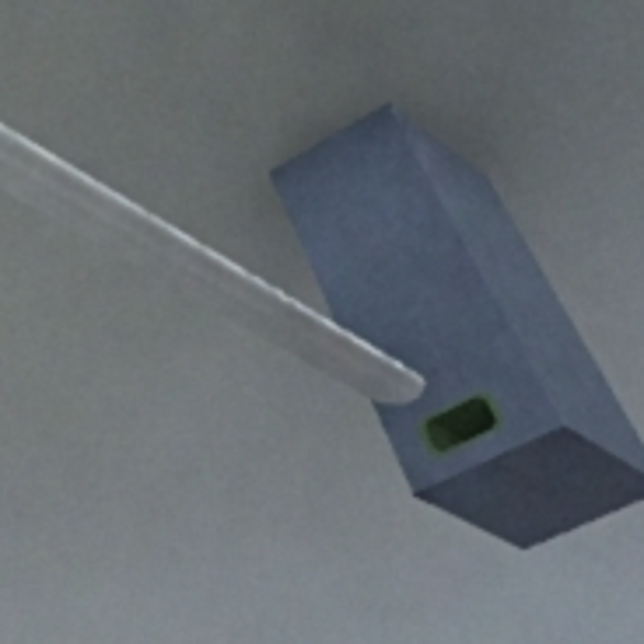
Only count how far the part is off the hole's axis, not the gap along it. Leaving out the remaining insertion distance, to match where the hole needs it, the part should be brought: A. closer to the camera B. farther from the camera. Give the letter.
B
